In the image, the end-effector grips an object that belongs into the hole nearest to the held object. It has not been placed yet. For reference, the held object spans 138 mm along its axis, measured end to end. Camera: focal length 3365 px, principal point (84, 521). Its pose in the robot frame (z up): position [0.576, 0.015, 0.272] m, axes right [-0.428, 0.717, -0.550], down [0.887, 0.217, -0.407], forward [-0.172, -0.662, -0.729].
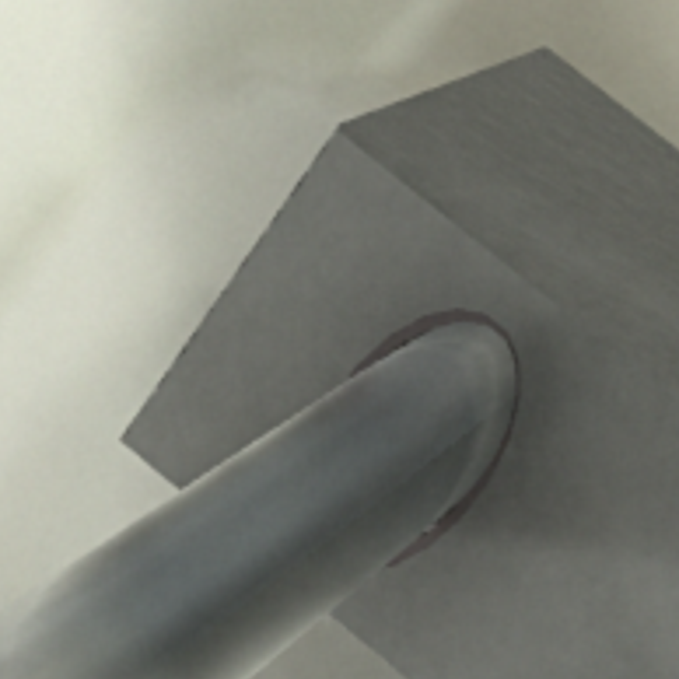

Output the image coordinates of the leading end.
(428, 428)

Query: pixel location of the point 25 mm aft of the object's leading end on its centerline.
(322, 505)

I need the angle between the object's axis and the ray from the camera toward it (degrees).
22

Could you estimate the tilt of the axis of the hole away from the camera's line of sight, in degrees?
23

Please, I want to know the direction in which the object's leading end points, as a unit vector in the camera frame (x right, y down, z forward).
[0.39, -0.24, 0.89]

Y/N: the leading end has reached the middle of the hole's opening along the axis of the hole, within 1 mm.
No

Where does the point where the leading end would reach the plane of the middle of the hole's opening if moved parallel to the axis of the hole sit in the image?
(441, 419)

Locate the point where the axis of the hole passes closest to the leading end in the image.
(395, 450)

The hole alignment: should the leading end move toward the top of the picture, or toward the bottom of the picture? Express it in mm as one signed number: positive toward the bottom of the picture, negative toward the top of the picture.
+2

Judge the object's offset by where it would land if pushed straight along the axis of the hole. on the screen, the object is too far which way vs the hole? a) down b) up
b

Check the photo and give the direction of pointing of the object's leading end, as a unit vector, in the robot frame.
[-0.54, -0.36, -0.76]

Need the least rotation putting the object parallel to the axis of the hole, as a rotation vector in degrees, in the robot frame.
[1, -1, 0]

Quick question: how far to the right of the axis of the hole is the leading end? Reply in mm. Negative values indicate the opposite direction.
+3

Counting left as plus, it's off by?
-3 mm

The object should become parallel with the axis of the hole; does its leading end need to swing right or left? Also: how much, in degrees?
1° right
